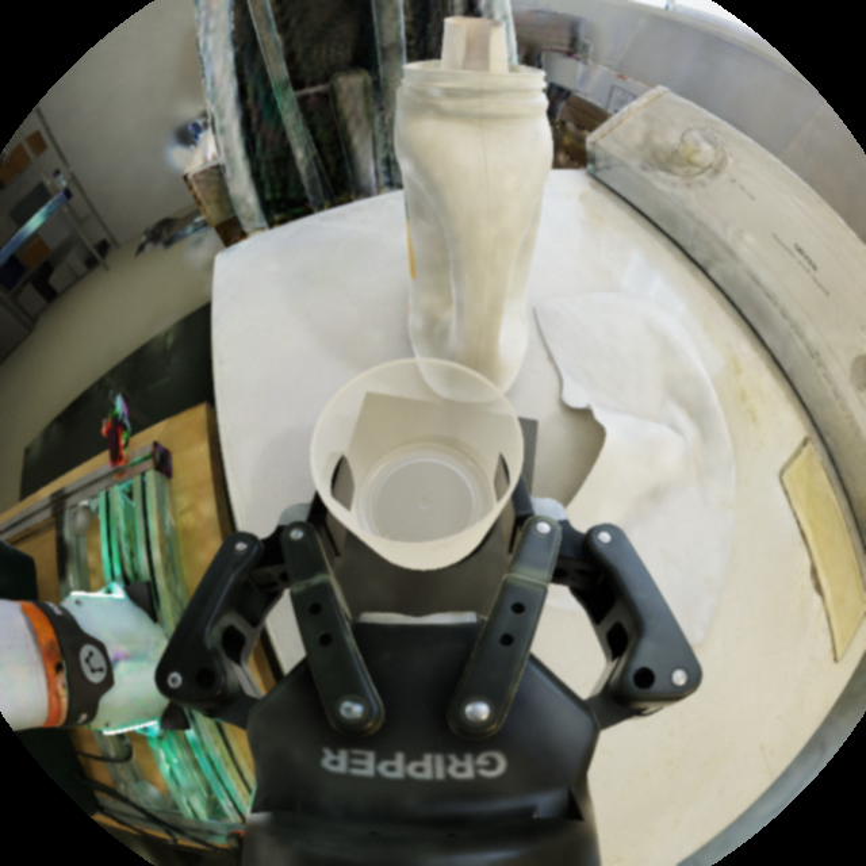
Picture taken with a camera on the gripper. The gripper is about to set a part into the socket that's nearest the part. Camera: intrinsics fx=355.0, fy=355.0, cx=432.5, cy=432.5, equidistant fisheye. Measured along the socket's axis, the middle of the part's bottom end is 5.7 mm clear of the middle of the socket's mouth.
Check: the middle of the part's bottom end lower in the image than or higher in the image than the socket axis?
Lower

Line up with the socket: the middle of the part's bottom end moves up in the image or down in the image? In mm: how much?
Up, 4.2 mm

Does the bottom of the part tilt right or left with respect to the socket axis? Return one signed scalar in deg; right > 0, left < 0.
0

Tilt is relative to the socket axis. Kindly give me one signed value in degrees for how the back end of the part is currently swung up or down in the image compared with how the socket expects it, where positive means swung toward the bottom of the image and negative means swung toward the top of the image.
-6°

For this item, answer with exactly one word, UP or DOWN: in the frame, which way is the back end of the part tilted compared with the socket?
UP
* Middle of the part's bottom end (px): (424, 504)
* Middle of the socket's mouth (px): (432, 498)
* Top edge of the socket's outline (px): (432, 434)
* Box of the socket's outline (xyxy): [363, 435, 501, 568]
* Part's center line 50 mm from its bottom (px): (416, 453)
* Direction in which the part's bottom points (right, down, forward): [0.03, 0.51, 0.86]
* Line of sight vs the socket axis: 14°
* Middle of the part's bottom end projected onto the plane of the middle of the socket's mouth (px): (425, 507)
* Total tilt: 6°
